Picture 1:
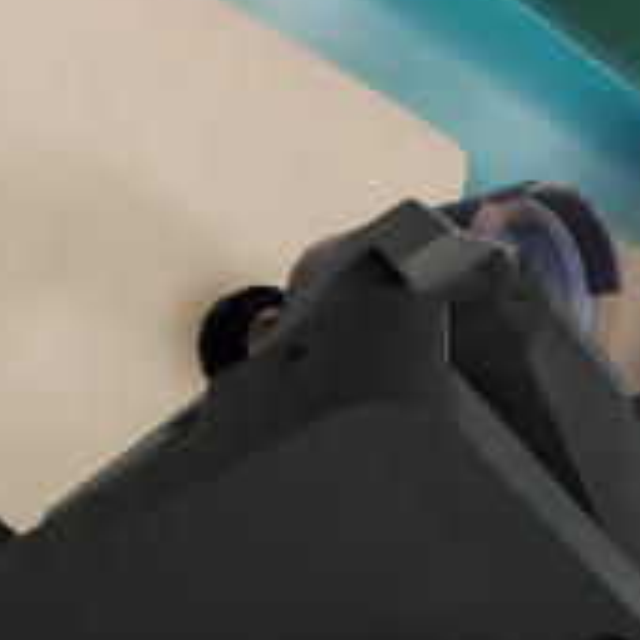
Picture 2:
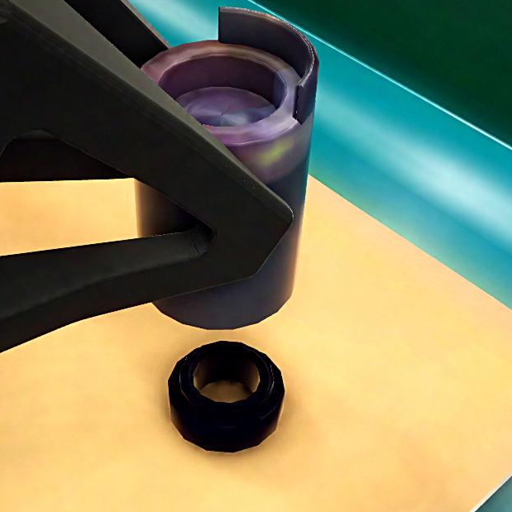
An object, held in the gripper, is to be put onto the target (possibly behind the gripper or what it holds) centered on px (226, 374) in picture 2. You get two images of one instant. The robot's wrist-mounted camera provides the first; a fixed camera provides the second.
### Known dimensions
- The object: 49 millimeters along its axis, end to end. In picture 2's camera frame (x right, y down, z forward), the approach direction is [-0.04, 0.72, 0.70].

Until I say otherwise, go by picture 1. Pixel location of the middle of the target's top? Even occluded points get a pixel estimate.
(277, 344)
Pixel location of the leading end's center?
(348, 318)
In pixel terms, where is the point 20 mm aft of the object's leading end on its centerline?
(426, 304)
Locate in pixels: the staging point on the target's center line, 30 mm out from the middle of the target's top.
(375, 326)
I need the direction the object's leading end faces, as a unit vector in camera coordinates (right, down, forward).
[-0.64, 0.23, 0.74]
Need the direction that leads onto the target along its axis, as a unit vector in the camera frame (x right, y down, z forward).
[-0.62, 0.24, 0.74]
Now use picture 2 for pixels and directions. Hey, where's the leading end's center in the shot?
(218, 274)
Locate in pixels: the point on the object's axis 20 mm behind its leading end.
(220, 195)
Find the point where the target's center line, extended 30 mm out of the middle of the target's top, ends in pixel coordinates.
(228, 273)
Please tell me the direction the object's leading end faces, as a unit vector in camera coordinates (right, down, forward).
[-0.04, 0.71, 0.71]
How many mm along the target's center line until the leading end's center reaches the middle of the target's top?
26.7 mm
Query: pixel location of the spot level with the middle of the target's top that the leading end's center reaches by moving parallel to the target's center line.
(217, 363)
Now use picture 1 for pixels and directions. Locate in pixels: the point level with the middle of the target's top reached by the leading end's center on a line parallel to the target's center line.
(264, 334)
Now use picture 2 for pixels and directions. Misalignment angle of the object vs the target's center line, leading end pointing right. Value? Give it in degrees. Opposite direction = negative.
0
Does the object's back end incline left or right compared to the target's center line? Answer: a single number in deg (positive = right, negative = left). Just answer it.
0
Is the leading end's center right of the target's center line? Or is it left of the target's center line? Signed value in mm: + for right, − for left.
-1.9
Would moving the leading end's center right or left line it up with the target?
right
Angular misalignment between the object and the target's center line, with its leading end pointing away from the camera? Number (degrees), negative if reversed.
+1
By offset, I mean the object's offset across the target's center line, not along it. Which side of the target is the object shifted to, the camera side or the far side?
The far side, 3.2 mm.
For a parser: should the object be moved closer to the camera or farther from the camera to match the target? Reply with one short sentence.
It should be moved closer to the camera.
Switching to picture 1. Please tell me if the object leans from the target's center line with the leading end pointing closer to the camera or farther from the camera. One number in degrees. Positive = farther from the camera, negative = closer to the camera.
-1
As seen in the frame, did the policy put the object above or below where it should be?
Above
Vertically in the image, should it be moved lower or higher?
Lower
